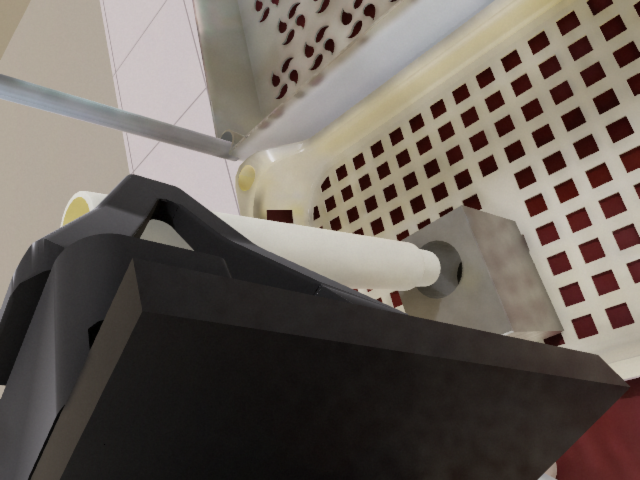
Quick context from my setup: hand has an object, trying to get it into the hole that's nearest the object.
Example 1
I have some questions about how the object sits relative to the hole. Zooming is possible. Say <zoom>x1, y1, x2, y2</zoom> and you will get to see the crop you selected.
<zoom>280, 150, 520, 390</zoom>
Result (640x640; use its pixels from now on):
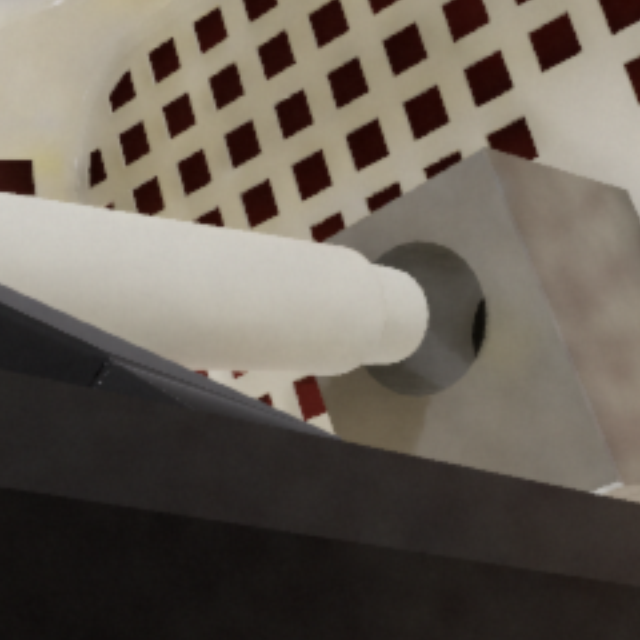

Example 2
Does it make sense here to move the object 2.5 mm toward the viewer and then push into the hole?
Not yet. That move goes the wrong way. Move the object 2.5 mm away from the viewer. Then slide it straight in.
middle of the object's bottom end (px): [386, 316]
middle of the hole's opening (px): [416, 318]
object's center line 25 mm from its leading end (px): [287, 306]
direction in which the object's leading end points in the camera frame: [0.70, 0.09, 0.71]
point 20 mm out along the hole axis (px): [345, 309]

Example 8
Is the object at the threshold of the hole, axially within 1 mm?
no
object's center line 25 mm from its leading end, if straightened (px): [290, 303]
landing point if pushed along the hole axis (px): [429, 321]
